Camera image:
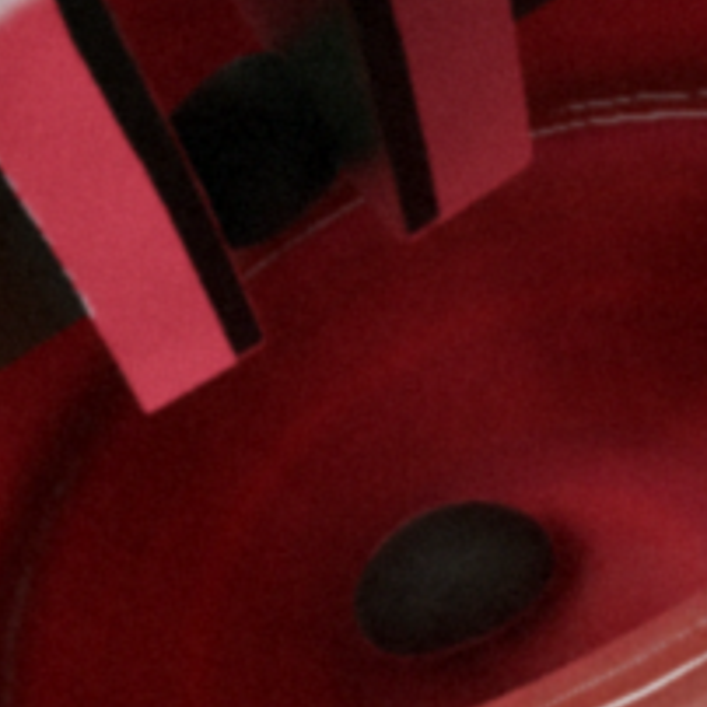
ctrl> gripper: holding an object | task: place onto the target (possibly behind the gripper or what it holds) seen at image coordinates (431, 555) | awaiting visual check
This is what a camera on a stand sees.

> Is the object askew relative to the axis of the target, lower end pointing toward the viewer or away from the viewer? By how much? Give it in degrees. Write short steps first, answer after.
Lower end at [255, 171]
10 mm back along its center line: [201, 68]
If it were straight, that would be at [190, 59]
The difference has a component of 13.6 px toward the viewer
At about 15.9 px/mm, that's 13.6 / 15.9 = 0.9 mm
Its rear end leans asin(0.9 / 10) = 5° that way, so its lower end points away from the viewer
So: Away, 5°
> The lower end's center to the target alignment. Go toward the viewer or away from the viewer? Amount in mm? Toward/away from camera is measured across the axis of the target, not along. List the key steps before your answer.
Lower end at [255, 171], target at [431, 555]
Gap along the axis ≈ 34.1 mm
Pushed straight on, it lands at [426, 469]
Its miss has a component of 77.2 px away from the viewer
Scale that way ≈ 13.95 px/mm
Offset = 77.2 / 13.95 = 5.5 mm
So: Toward, 5.5 mm
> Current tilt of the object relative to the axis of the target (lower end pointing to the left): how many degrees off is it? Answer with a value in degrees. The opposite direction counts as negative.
1
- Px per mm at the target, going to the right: 17.2
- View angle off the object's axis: 34°
